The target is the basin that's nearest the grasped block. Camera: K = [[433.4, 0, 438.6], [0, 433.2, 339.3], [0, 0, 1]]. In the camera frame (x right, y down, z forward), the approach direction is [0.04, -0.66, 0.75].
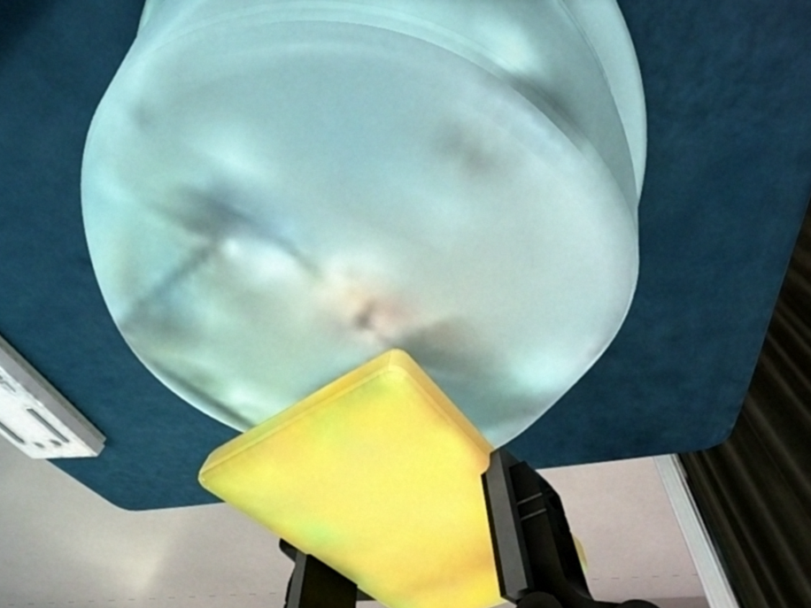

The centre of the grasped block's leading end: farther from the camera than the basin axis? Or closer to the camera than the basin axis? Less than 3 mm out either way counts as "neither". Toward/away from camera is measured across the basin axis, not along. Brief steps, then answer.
Leading end at (411,499), basin at (361,337)
Gap along the axis ≈ 43.8 mm
Pushed straight on, it lands at (421,396)
Its miss has a component of 49.0 px farther from the camera
Scale that way ≈ 1.85 px/mm
Offset = 49.0 / 1.85 = 26.5 mm
Answer: farther
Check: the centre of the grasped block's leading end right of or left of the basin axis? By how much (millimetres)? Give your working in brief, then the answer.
Leading end at (411,499), basin at (361,337)
Gap along the axis ≈ 43.8 mm
Pushed straight on, it lands at (421,396)
Its miss has a component of 67.6 px right
Scale that way ≈ 2.67 px/mm
Offset = 67.6 / 2.67 = 25.3 mm
Answer: right, 25.3 mm
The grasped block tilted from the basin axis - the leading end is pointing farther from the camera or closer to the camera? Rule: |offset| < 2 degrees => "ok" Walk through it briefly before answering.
If it were straight, the grasped block would be seen about 62° from end-on
It's seen about 53° from end-on
Its rear end leans 62 - 53 = 9° closer to the camera, so its leading end points farther from the camera
Answer: farther
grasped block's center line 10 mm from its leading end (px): (409,527)
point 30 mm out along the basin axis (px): (344,402)
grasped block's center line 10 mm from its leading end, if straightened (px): (408,530)
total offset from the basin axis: 36.7 mm
